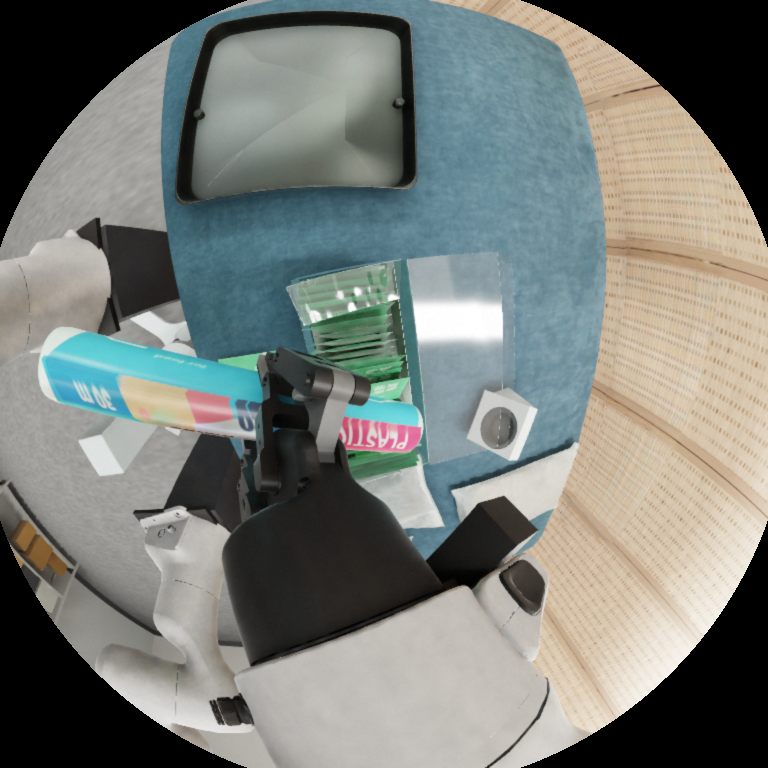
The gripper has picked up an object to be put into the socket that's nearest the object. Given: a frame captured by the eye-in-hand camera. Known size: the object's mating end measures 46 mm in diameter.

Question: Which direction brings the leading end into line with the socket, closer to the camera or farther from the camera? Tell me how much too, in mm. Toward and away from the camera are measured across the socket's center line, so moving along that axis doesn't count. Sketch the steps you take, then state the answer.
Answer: Leading end at [406, 428], socket at [498, 427]
Gap along the axis ≈ 190.2 mm
Pushed straight in, it lands at [500, 439]
Its miss has a component of 3.9 px closer to the camera
Scale that way ≈ 0.6 px/mm
Offset = 3.9 / 0.6 = 6.5 mm
Answer: 6.5 mm farther

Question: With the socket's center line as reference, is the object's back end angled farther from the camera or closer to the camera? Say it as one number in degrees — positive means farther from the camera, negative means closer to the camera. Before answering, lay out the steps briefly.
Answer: If it were straight, the object would be seen about 46° from end-on
It's seen about 46° from end-on
Its back end leans 46 - 46 = 0°
Answer: 0

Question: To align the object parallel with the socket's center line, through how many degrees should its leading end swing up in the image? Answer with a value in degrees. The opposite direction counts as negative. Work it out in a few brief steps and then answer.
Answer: Leading end at [406, 428]
50 mm back along its center line: [362, 422]
If it were straight, that would be at [362, 421]
The difference has a component of 0.9 px down in the image
At about 1.21 px/mm, that's 0.9 / 1.21 = 0.7 mm
Its back end leans asin(0.7 / 50) = 1° that way, so its leading end points up in the image
Answer: -1
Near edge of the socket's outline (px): [513, 429]
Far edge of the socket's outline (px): [483, 426]
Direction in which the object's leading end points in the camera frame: [0.77, 0.19, 0.61]
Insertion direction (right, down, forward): [0.77, 0.20, 0.61]
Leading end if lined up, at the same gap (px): [404, 410]
